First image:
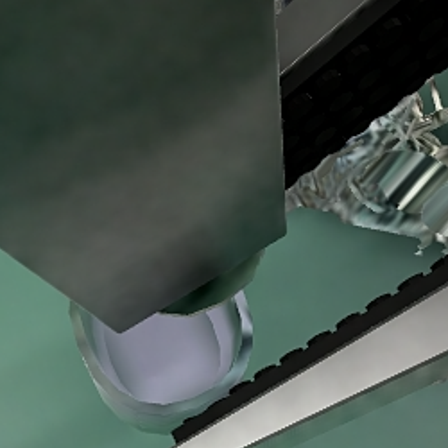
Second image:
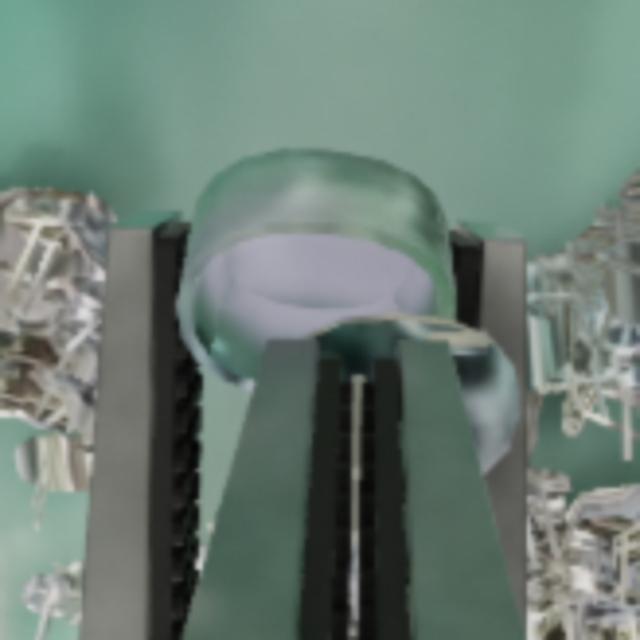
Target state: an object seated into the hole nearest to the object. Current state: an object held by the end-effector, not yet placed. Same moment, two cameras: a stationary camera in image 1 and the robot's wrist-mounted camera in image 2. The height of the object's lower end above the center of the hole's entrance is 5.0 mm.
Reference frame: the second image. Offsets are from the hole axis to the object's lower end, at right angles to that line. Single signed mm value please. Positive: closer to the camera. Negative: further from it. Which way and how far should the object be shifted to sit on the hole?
6.9

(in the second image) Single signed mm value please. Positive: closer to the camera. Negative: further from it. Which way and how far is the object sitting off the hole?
-6.9

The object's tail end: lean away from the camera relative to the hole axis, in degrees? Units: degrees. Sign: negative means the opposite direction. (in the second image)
-13.4

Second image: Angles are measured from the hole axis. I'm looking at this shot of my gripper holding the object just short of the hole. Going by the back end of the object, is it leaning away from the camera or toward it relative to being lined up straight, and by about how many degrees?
Toward the camera, 13.4°
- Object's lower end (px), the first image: (178, 227)
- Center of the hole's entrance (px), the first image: (160, 315)
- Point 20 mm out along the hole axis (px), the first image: (154, 239)
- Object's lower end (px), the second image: (395, 403)
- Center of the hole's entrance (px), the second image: (315, 317)
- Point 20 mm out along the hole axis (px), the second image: (311, 477)
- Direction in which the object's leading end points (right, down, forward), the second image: [0.02, -0.45, 0.89]
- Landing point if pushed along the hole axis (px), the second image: (393, 367)
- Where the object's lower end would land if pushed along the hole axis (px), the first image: (178, 246)

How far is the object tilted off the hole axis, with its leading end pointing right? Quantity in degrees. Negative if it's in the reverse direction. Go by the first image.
11.6

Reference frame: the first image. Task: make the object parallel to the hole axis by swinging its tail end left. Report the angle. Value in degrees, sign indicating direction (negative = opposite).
-11.6

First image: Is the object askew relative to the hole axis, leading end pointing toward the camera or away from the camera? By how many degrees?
Away, 6.9°

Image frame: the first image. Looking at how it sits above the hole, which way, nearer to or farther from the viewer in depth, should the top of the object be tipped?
Away from the viewer
